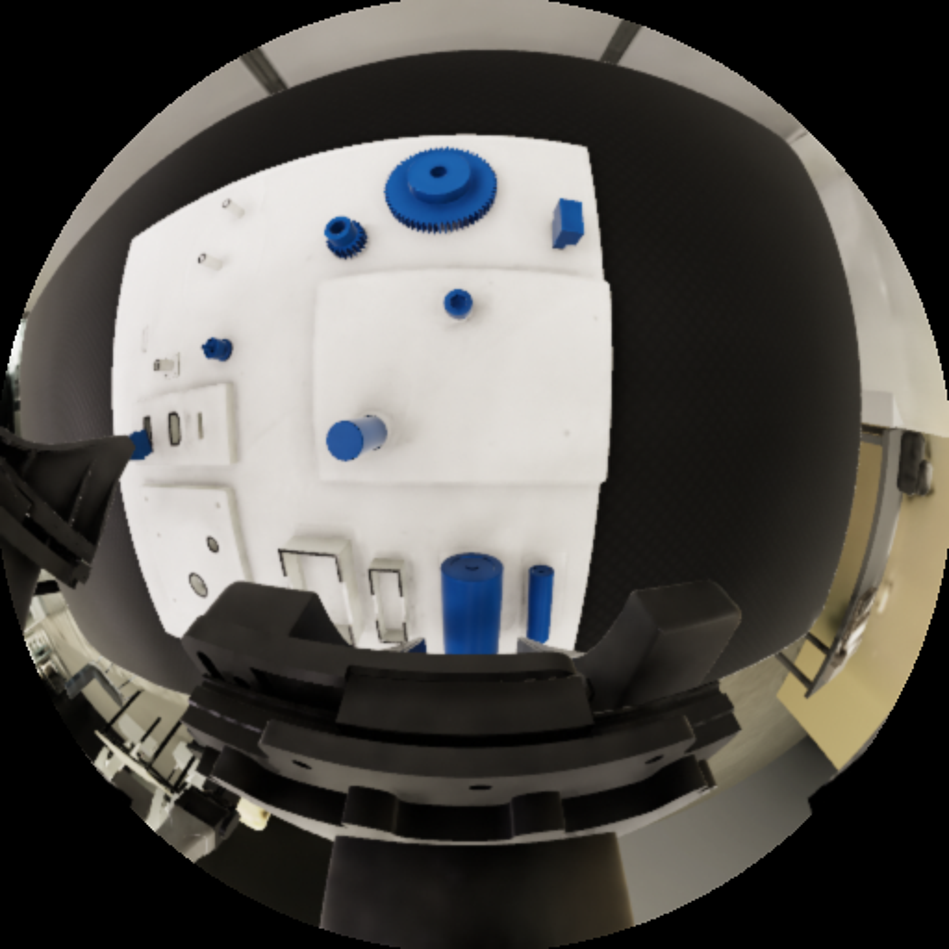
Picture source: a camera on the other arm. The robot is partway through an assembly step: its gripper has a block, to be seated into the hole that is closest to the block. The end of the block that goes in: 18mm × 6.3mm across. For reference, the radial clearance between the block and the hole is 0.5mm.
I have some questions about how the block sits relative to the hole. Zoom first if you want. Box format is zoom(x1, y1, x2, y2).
zoom(30, 330, 220, 520)
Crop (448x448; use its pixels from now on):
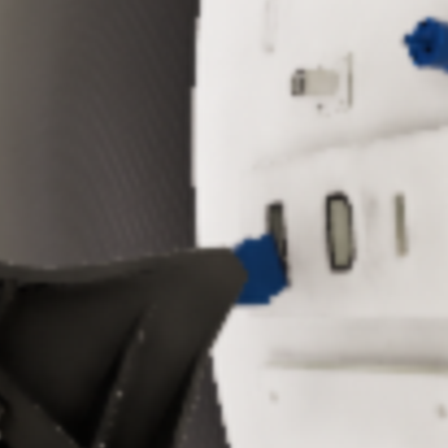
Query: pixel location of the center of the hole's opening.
(276, 240)
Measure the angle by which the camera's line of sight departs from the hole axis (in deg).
56°
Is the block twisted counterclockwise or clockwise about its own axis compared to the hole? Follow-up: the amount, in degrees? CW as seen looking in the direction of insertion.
Can't tell exactly from this view: somewhere between 7° clockwise and 27° counterclockwise. I'd look again from closer, or from another side.
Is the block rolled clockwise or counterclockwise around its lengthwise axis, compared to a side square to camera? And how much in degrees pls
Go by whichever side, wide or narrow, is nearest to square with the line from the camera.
Unclear from this view: somewhere between 28° clockwise and 6° counterclockwise. I'd look again from closer, or from another side.
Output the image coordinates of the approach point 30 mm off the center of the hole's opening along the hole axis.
(205, 253)
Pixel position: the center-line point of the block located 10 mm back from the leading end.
(254, 271)
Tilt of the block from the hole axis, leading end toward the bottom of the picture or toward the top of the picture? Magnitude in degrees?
up, 10°
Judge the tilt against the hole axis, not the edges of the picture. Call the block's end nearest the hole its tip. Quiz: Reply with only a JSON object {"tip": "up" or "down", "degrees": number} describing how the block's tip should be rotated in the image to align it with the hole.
{"tip": "down", "degrees": 10}
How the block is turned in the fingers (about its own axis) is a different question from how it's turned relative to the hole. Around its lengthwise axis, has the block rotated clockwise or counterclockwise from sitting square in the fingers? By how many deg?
Hard to tell from this view: probably between 8° clockwise and 26° counterclockwise. A closer look or another angle would help.
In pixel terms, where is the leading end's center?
(277, 260)
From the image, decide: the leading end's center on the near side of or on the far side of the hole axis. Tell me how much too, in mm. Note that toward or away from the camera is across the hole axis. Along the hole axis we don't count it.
Can't tell exactly from this view: probably between 16.0 mm to the near side and 4.0 mm to the near side. I'd look again from closer, or from another side.
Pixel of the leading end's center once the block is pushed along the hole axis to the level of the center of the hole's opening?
(295, 257)
